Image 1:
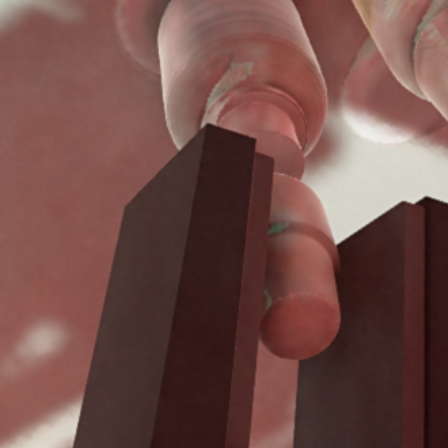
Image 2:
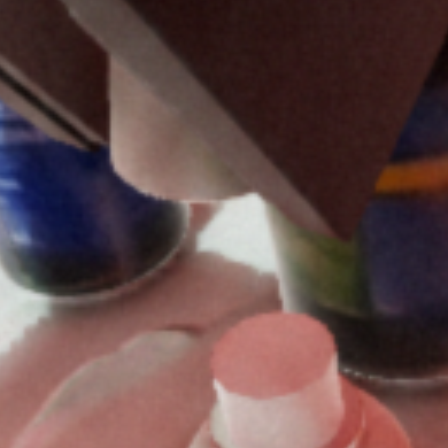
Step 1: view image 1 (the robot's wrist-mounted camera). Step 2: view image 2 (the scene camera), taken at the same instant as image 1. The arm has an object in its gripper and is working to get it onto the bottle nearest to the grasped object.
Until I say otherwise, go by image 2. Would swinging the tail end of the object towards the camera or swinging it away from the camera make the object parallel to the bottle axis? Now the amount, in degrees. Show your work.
If it were straight, the object would be seen about 57° from end-on
It's seen about 60° from end-on
Its tail end leans 60 - 57 = 3° away from the camera, so its leading end points towards the camera
Answer: 3° towards
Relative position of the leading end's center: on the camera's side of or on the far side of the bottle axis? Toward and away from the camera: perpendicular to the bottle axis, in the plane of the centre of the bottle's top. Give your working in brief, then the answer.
Image 2: leading end at (209, 152), bottle at (271, 353)
Image 1: leading end at (259, 232), bottle at (262, 168)
Let g be the gap along the axis, d the offset away from image 2's camera, and s the offset to the right in image 2
s ≈ -1.9 mm
In image 2 it looks 21.2 mm out along the axis: 0.74 g + 0.68 d + 0.01 s = 21.2
In image 1 it looks 8.8 mm out along the axis: 0.53 g - 0.84 d - 0.1 s = 8.8
Solving: g = 24.1 mm, d = 5.0 mm
Answer: far side
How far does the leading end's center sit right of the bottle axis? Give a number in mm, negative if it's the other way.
-1.9
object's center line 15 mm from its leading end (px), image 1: (284, 289)
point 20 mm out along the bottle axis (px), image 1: (278, 238)
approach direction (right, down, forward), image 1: [-0.14, -0.45, 0.88]
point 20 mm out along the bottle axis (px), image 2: (241, 210)
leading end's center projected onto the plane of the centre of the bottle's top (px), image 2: (249, 328)
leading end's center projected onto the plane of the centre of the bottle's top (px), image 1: (241, 147)
